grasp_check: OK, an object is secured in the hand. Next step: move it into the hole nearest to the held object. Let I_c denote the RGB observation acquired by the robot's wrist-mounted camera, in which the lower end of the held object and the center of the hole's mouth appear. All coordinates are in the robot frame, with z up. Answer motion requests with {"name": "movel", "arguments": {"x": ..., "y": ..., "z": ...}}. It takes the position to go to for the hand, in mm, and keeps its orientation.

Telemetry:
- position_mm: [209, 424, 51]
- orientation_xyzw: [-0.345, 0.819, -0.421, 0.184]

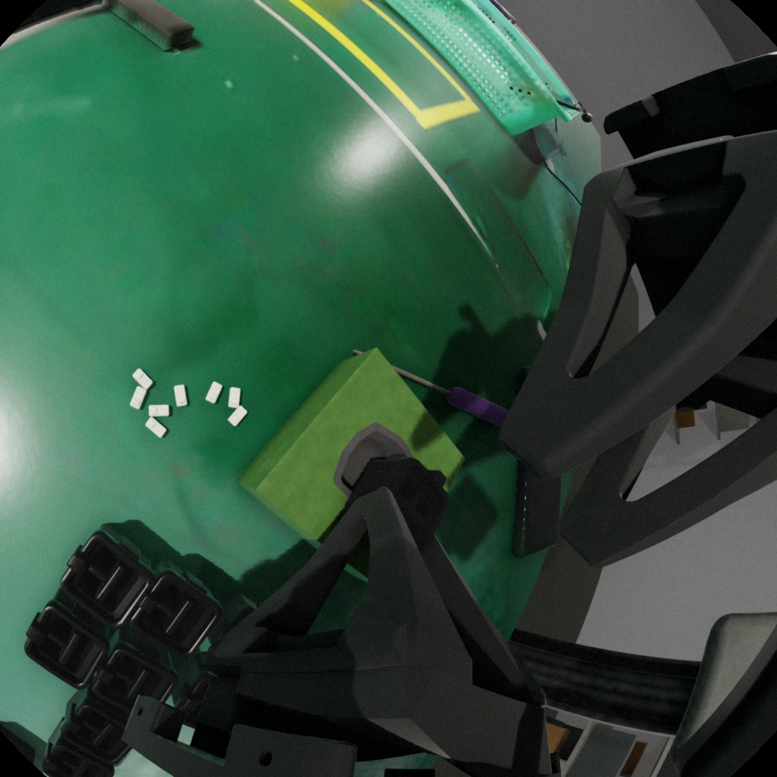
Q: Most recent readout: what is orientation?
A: [-0.345, 0.819, -0.421, 0.184]
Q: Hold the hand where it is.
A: {"name": "movel", "arguments": {"x": 209, "y": 424, "z": 51}}
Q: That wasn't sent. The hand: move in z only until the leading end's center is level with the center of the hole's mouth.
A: {"name": "movel", "arguments": {"x": 209, "y": 424, "z": 49}}
